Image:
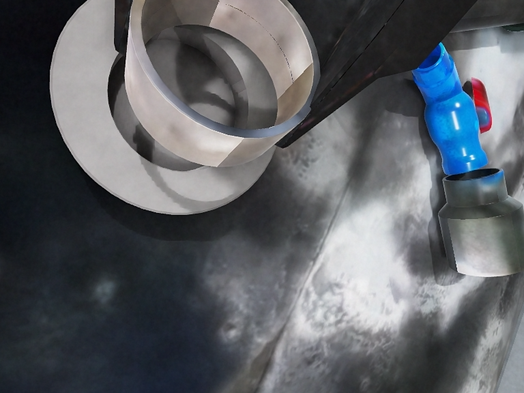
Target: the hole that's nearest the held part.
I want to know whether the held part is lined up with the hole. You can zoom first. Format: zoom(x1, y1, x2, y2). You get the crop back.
zoom(20, 0, 330, 310)
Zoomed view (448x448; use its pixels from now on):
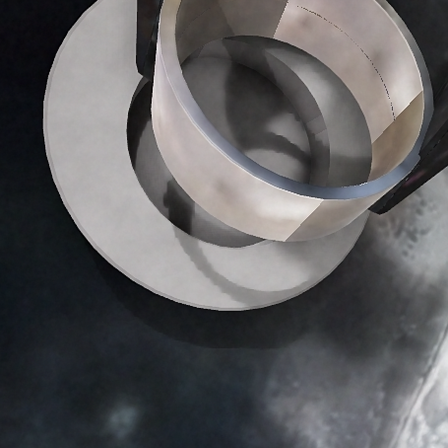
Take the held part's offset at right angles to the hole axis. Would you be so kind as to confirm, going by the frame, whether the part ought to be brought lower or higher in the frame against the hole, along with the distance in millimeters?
Higher, 1.0 mm
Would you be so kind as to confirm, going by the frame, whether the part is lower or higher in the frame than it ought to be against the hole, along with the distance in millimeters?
Lower, 1.0 mm
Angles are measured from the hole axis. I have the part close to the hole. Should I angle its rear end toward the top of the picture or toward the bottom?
Bottom
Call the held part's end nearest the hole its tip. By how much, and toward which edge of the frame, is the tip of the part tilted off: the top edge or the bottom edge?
17.1° toward the bottom edge
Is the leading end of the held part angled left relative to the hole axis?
no
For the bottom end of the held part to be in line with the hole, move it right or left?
left
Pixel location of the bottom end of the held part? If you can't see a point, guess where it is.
(277, 130)
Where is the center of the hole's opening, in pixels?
(238, 146)
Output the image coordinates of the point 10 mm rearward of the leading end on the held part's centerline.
(294, 99)
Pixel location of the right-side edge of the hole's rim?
(330, 155)
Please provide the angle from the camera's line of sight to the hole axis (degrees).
19.1°
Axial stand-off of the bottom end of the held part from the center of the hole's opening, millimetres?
21.8 mm
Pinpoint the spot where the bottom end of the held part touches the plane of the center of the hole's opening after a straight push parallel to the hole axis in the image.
(245, 151)
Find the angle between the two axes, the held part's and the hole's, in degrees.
17.3°
